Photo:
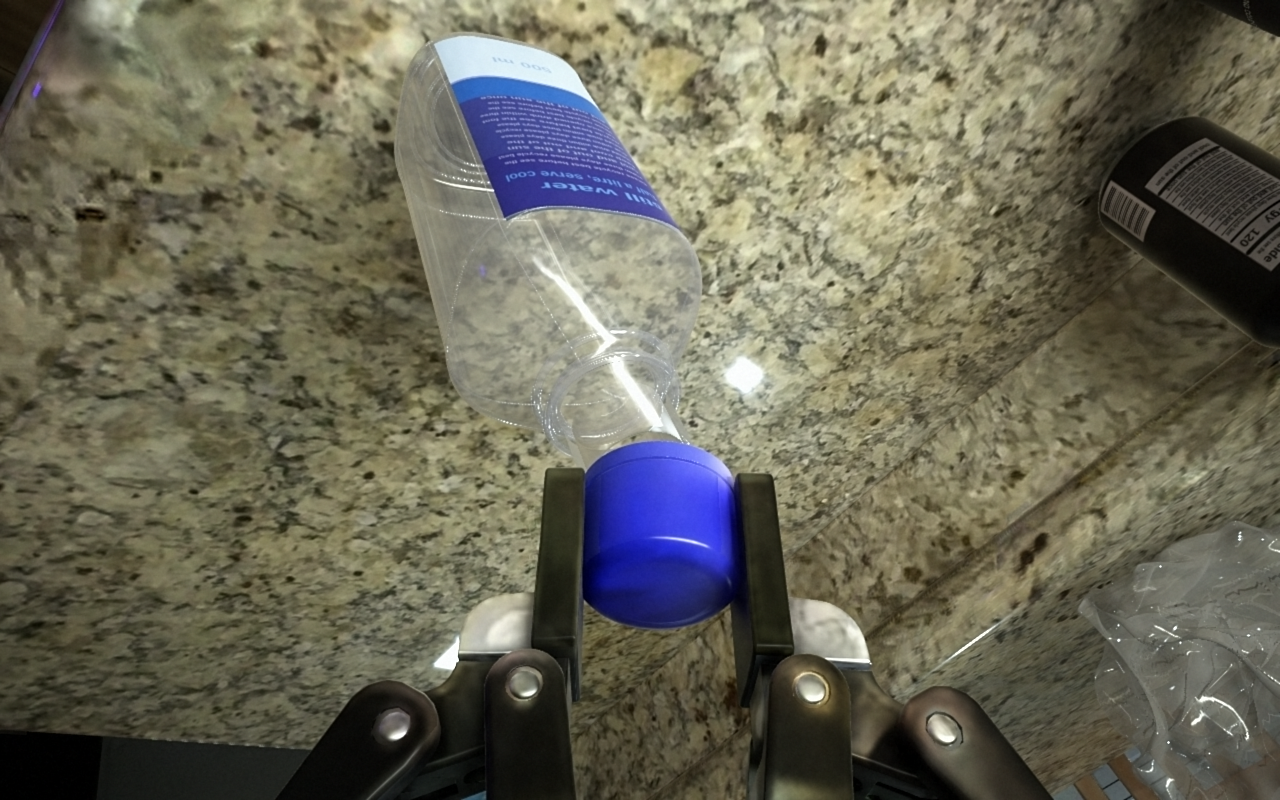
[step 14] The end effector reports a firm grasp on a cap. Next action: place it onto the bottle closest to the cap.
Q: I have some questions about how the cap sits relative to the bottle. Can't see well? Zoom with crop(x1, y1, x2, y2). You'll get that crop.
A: crop(530, 310, 850, 630)
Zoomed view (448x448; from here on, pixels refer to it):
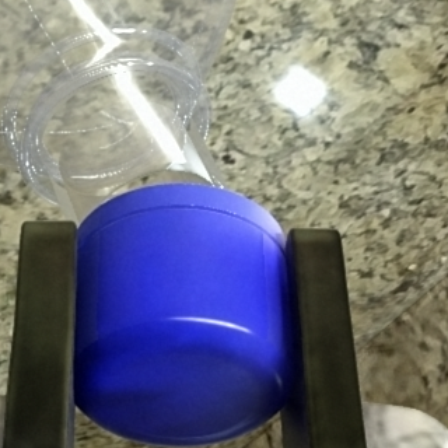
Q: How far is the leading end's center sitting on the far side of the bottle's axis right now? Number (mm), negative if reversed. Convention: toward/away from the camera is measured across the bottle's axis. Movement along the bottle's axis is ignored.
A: -6.9
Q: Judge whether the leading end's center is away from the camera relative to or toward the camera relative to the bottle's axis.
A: toward
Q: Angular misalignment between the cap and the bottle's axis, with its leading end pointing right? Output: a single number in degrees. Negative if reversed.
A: 18
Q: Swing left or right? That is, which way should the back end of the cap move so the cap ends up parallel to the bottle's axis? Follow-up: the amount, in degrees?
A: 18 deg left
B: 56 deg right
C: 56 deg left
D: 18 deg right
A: D
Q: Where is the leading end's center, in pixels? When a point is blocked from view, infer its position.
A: (178,254)
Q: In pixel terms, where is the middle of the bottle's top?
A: (153,222)
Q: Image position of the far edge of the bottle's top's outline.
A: (174,266)
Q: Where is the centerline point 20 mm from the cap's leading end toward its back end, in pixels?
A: (180,375)
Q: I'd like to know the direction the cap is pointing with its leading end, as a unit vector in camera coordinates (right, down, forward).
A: [0.01, -0.71, 0.71]
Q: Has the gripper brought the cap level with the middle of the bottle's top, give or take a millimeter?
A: no
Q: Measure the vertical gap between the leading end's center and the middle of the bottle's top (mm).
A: 12.7 mm
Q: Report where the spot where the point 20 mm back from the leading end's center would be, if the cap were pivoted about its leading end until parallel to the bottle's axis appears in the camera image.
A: (229,367)
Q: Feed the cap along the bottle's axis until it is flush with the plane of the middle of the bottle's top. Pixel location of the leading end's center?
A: (150,192)
